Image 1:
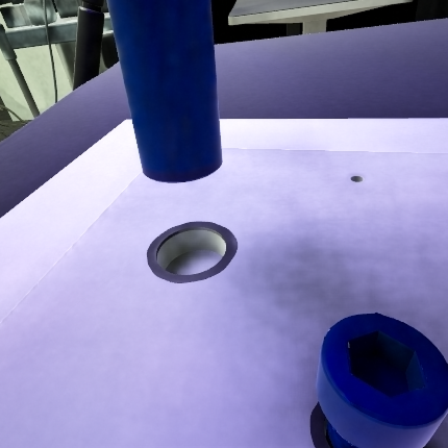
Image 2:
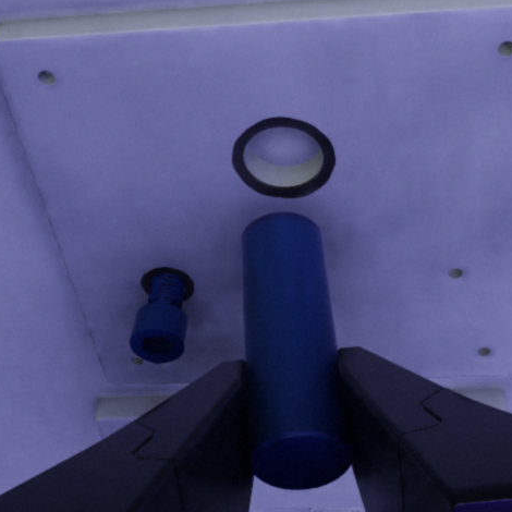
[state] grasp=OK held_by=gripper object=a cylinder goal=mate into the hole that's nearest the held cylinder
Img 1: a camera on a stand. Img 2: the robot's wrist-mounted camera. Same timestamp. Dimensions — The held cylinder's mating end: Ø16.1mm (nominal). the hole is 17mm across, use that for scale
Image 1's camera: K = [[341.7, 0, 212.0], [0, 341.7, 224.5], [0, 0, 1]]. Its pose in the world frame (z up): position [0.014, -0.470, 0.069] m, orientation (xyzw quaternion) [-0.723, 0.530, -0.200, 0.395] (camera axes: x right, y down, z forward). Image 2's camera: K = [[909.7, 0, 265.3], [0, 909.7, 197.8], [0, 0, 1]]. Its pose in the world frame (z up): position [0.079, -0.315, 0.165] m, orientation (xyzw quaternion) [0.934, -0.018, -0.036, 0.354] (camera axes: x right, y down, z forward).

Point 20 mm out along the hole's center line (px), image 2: [279, 223]
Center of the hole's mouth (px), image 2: [283, 159]
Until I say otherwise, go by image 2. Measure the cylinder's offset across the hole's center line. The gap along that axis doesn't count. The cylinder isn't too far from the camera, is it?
Yes, it is.
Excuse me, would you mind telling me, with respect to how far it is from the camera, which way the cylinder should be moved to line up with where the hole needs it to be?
Nearer the camera
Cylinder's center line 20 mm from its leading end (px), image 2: [287, 318]
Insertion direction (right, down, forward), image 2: [0.05, -0.66, 0.75]
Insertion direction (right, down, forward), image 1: [0.13, 0.78, 0.61]
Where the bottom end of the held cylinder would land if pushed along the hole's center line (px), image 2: [285, 167]
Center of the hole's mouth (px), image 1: [190, 249]
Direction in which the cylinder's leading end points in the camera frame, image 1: [0.09, 0.84, 0.54]
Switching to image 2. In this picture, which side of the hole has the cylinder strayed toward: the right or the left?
It has strayed toward the right.
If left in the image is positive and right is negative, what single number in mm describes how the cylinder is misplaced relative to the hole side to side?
-0.6 mm
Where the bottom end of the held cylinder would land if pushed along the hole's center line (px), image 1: [199, 249]
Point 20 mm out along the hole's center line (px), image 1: [174, 177]
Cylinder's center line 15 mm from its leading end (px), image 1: [171, 87]
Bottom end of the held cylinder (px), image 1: [182, 166]
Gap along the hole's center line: 22.5 mm
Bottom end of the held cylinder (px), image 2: [281, 240]
